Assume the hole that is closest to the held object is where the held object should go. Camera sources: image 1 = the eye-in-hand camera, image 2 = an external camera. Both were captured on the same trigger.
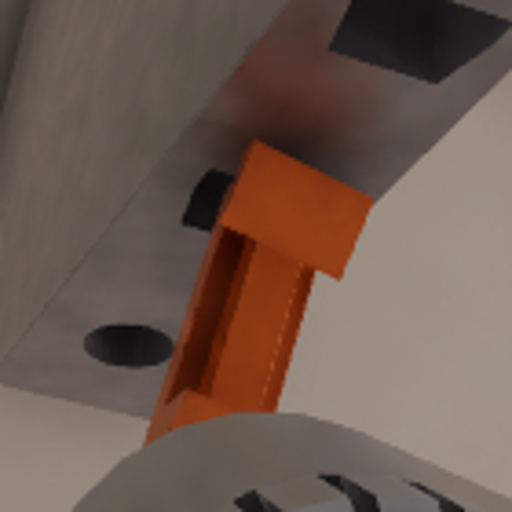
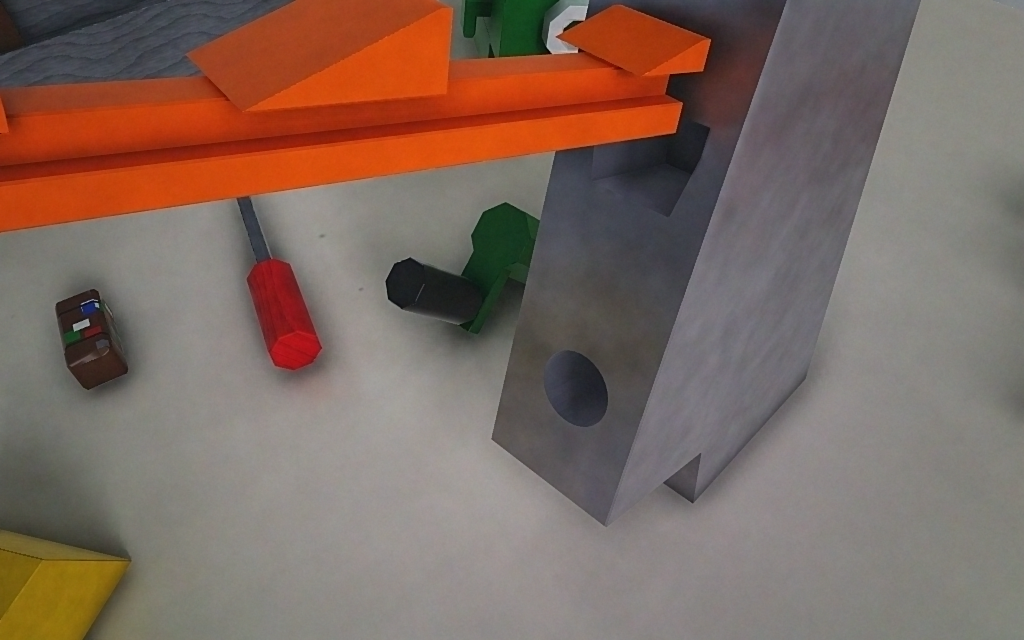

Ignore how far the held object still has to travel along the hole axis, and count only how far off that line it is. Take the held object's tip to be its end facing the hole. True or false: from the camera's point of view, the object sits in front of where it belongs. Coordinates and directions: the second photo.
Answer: True

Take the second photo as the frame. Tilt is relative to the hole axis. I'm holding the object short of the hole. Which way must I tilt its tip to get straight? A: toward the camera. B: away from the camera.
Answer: B

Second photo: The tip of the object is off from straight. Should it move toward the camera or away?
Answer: away
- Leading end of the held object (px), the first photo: (292, 190)
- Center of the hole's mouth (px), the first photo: (250, 212)
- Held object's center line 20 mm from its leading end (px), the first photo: (259, 301)
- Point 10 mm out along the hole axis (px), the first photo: (248, 267)
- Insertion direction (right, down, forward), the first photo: [0.06, -0.85, 0.53]
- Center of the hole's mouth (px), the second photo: (641, 153)
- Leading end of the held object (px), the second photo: (652, 70)
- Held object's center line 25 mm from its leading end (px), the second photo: (525, 80)
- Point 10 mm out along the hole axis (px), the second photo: (607, 161)
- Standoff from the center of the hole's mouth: 4.2 mm
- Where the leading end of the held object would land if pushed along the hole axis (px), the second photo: (666, 69)
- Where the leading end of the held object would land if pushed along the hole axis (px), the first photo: (293, 167)

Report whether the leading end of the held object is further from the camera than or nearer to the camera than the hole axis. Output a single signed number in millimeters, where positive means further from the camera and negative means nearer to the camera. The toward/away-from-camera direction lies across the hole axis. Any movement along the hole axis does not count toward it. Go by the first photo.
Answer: -13.0
